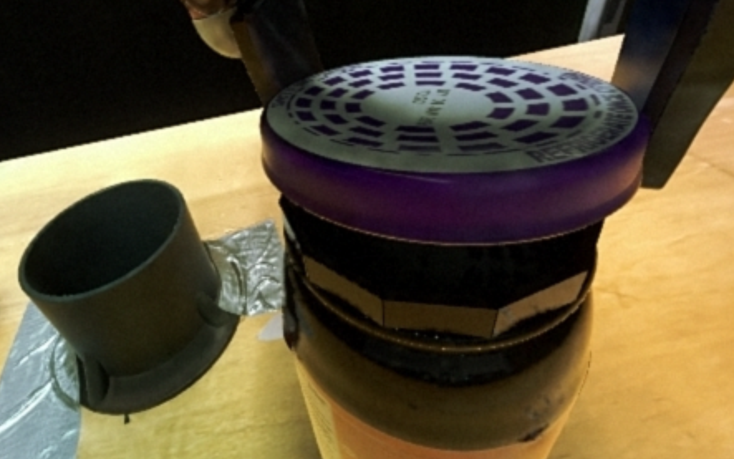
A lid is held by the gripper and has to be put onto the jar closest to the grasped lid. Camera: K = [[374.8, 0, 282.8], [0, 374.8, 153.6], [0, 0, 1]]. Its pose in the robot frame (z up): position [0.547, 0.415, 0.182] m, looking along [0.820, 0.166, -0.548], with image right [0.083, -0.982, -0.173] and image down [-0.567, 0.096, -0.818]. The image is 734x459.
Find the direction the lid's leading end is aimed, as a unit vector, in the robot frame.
[-0.14, 0.04, -0.99]
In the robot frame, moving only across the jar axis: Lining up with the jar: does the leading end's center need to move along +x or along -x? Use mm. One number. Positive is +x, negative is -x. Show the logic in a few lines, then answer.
Move right ≈ 0.3 mm, along [-0.23, -0.97, 0.00]
Move to the far side ≈ -4.4 mm, along [0.97, -0.23, 0.00]
x: 0.3 × -0.23 + -4.4 × 0.97 = -4.3 mm
Answer: -4.3
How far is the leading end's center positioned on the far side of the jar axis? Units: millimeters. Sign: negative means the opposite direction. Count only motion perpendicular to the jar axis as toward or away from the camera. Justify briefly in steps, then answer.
Leading end at (422, 139), jar at (422, 177)
Gap along the axis ≈ 6.7 mm
Pushed straight on, it lands at (421, 165)
Its miss has a component of 12.6 px to the far side
Scale that way ≈ 2.88 px/mm
Offset = 12.6 / 2.88 = 4.4 mm
Answer: 4.4
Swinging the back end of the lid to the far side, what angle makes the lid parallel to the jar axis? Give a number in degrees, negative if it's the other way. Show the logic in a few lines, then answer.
If it were straight, the lid would be seen about 57° from end-on
It's seen about 65° from end-on
Its back end leans 65 - 57 = 8° to the far side, so its leading end points to the near side
Answer: -8
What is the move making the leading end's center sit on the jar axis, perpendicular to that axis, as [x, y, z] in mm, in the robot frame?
[-4.3, 0.7, 0.0]
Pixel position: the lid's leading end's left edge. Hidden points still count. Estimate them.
(271, 134)
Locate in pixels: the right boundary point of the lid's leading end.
(625, 145)
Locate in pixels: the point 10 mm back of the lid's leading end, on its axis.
(424, 92)
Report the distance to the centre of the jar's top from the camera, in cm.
8.3 cm
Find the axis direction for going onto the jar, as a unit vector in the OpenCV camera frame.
[0.17, 0.82, 0.55]
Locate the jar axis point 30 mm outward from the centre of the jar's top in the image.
(427, 34)
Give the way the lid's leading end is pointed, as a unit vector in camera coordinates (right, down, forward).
[0.12, 0.89, 0.44]
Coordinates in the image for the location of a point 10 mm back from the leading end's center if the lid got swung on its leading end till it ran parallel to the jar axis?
(423, 95)
